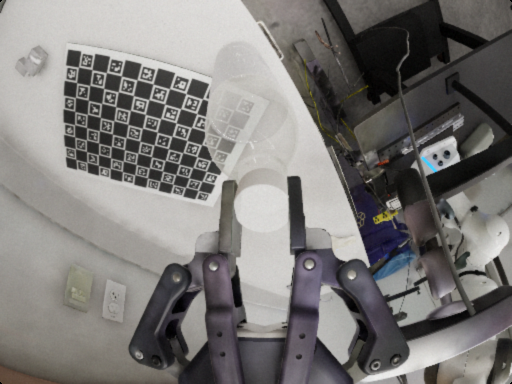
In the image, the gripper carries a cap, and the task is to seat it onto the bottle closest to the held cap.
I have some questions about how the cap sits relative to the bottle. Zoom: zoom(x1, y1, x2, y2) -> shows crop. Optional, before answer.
zoom(210, 140, 320, 250)
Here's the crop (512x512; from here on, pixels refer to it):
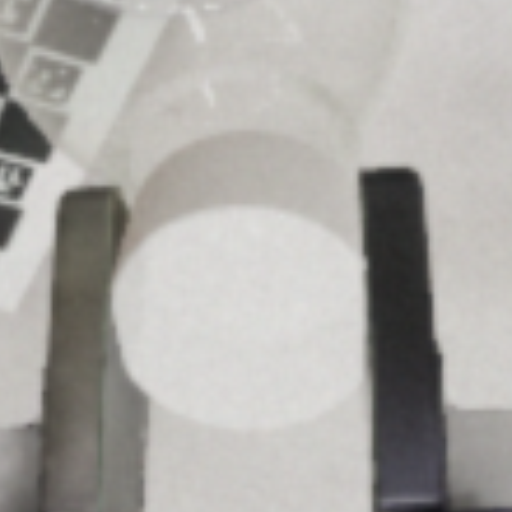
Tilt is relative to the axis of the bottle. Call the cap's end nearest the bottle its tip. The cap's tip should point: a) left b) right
a
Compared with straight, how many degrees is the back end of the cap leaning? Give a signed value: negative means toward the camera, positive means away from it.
-19°
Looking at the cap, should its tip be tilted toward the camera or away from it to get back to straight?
toward
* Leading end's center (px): (250, 242)
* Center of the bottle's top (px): (237, 174)
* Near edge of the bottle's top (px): (218, 75)
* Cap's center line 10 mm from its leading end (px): (247, 288)
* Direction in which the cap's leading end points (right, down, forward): [0.07, -0.51, 0.86]
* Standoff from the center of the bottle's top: 11.2 mm
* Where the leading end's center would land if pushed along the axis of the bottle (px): (238, 177)
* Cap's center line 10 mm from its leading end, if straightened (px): (262, 308)
